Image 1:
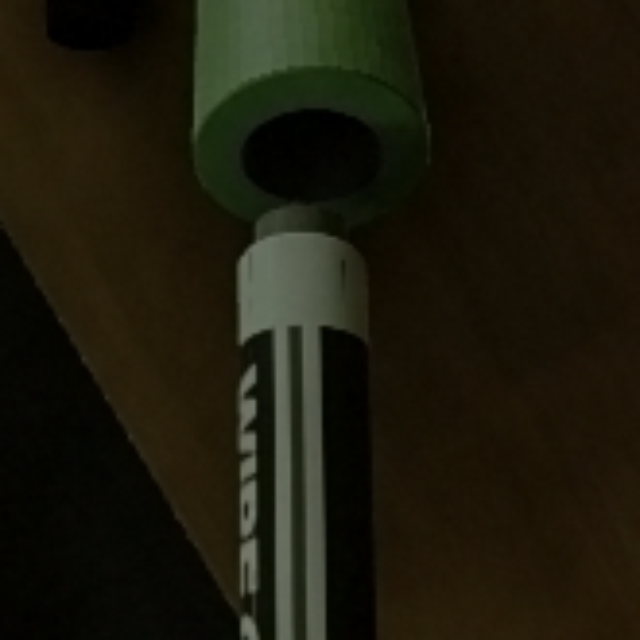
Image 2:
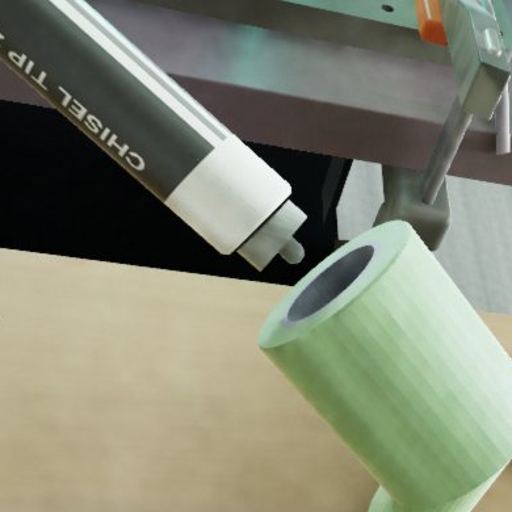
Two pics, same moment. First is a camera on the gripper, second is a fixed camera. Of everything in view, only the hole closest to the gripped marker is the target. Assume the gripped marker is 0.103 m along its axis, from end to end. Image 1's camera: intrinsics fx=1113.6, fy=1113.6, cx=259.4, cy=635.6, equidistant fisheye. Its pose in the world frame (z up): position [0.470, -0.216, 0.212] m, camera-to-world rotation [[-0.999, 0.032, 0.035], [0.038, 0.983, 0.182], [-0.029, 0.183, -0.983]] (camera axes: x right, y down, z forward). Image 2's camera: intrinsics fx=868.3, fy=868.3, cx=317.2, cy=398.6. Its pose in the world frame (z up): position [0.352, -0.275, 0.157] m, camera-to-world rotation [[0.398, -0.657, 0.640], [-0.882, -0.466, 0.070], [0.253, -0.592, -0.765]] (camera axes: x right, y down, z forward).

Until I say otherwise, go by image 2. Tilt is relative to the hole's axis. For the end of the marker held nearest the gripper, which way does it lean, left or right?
left

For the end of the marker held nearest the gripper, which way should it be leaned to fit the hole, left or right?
right

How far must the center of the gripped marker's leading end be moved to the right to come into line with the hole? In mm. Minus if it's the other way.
+1.4

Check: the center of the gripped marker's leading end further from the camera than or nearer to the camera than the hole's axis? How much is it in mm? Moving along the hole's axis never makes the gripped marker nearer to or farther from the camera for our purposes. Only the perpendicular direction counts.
3.9 mm further

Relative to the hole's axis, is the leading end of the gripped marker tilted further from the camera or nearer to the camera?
nearer

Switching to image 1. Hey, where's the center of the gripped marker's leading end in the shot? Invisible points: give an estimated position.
(300, 202)

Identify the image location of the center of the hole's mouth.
(312, 157)

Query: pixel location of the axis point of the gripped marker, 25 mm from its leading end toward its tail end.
(303, 359)

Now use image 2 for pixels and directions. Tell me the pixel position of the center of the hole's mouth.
(330, 282)

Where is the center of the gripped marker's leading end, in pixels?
(301, 260)

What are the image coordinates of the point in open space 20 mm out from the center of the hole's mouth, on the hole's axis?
(258, 194)

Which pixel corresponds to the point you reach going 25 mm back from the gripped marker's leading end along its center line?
(195, 164)

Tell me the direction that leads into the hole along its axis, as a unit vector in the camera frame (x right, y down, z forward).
[0.62, 0.71, 0.34]

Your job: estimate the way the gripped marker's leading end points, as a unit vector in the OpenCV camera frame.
[0.74, 0.65, 0.17]

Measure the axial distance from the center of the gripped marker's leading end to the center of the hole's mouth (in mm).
5.6

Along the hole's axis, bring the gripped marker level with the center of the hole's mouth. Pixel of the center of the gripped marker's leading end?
(320, 283)

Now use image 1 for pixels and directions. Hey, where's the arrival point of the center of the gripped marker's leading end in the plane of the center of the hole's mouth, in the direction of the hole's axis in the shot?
(299, 175)
